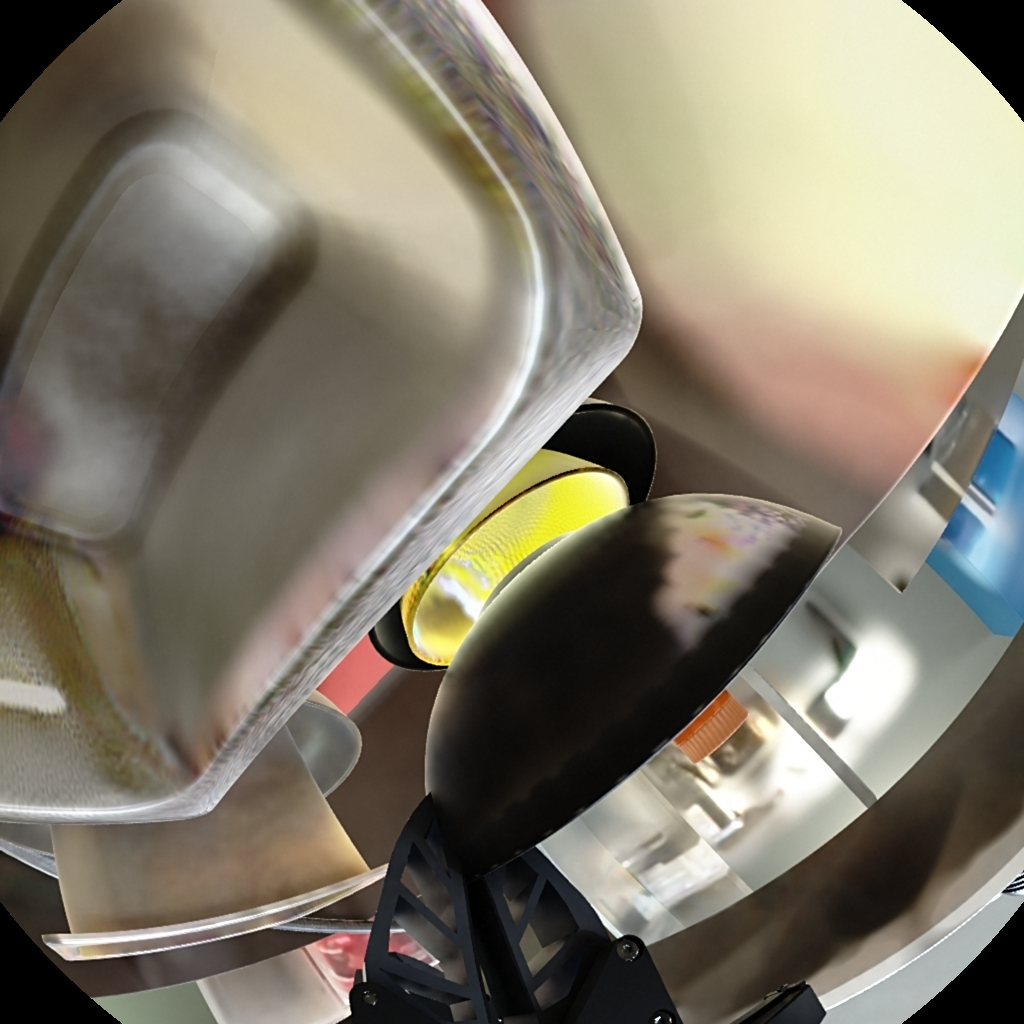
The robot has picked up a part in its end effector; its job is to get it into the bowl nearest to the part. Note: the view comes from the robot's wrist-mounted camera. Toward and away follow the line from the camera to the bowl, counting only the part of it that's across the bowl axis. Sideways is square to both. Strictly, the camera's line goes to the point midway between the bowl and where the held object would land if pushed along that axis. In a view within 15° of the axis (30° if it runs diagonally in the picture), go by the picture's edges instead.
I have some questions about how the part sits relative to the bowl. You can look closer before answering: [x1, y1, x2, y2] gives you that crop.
[310, 380, 790, 860]
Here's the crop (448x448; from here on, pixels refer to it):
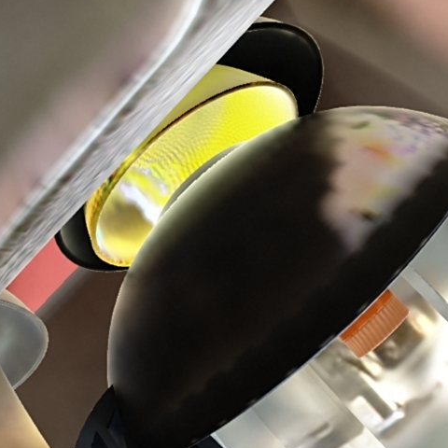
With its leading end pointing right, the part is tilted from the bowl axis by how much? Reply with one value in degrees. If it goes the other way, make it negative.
-1
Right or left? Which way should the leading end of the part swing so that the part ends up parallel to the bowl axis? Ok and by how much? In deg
1 degree right
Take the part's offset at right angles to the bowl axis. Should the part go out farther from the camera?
Yes
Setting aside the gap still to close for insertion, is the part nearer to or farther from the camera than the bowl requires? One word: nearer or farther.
nearer
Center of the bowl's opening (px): [203, 185]
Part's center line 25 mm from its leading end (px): [254, 239]
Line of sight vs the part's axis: 68 degrees
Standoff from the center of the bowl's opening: 10.5 mm
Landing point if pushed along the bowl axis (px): [200, 181]
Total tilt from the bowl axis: 1 degree
